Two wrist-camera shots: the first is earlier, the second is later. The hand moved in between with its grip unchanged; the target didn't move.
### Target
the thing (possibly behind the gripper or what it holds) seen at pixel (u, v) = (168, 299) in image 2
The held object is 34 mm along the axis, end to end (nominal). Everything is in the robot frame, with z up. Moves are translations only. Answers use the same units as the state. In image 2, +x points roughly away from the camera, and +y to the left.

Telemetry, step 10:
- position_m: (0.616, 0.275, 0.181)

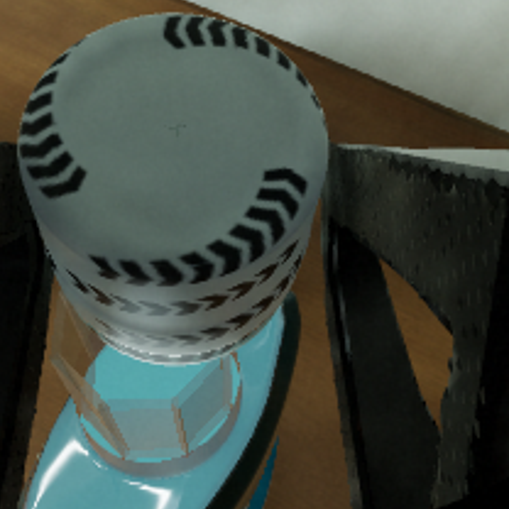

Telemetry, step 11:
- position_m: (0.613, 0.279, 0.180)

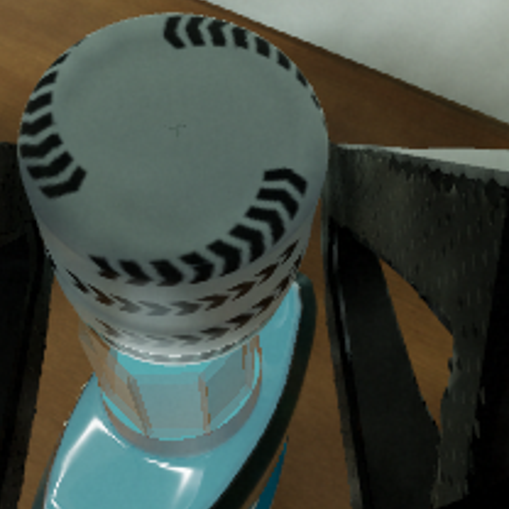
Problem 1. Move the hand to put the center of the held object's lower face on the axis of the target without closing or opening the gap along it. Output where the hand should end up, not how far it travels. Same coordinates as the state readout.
(0.607, 0.281, 0.180)
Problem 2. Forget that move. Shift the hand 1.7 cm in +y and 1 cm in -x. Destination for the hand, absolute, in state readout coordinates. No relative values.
(0.603, 0.296, 0.180)
